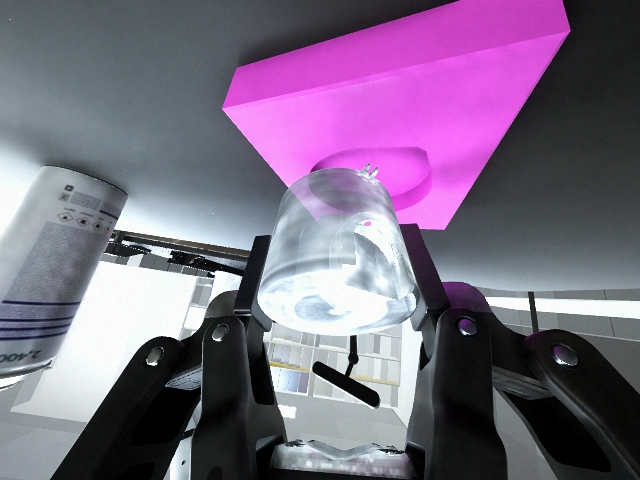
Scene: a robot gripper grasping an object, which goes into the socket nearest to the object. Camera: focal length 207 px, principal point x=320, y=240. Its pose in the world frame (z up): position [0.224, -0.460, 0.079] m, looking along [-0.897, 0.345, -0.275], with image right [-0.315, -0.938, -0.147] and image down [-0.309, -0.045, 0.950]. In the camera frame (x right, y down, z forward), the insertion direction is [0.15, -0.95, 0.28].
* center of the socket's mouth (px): x=368, y=187
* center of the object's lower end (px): x=337, y=216
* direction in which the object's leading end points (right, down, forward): [0.03, -0.75, 0.66]
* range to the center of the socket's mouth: 11.2 cm
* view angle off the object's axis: 41.8 degrees
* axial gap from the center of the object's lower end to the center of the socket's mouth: 15.4 mm
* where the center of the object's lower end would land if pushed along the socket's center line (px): x=340, y=190
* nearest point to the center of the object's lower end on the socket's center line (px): x=366, y=215
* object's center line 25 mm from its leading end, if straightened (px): x=330, y=263

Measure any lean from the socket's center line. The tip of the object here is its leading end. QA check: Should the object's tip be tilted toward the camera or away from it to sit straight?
The tip should be tilted 25.0° toward the camera.

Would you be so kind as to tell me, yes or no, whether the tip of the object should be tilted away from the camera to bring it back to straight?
No

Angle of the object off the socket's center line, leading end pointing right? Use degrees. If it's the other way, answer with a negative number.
-8.2

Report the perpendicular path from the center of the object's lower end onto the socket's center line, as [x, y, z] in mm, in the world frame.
[1.1, -15.1, 0.0]

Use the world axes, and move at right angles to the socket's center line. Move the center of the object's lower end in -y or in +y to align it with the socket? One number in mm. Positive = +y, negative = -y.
-15.1

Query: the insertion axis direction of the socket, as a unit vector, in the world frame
[0.00, 0.00, -1.00]

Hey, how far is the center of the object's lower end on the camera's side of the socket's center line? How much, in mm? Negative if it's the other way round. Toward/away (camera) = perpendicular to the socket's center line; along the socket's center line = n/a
-4.4

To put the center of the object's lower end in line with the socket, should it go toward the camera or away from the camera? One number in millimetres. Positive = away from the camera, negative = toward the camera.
-4.4

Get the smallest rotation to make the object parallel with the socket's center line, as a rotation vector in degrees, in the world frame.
[-14, -22, 0]

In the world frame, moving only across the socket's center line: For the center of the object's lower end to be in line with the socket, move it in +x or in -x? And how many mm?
+x, 1.1 mm
